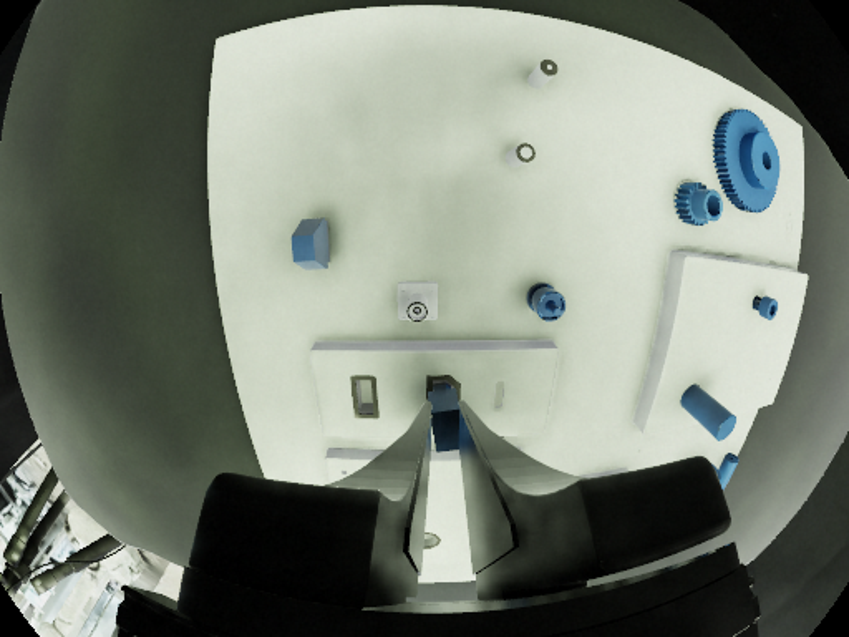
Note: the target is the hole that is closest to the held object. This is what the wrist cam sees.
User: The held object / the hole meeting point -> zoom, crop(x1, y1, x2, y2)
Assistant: crop(380, 320, 550, 490)
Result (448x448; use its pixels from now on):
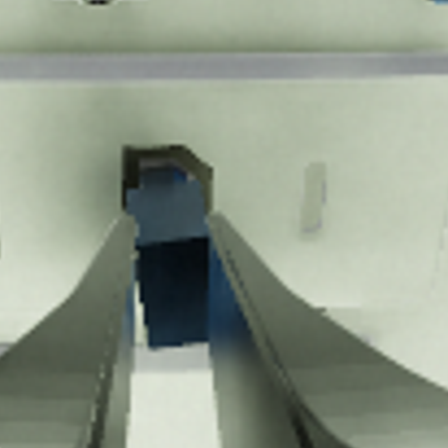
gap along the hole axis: 0.5 mm
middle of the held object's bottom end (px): (168, 204)
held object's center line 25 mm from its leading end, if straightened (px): (177, 288)
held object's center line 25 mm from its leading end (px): (175, 288)
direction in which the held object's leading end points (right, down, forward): [0.00, -0.32, 0.95]
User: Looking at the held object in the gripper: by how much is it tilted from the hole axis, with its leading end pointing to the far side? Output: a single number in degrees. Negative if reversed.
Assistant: -0.1
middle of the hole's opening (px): (166, 204)
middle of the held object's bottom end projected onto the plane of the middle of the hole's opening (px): (168, 203)
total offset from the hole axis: 0.4 mm
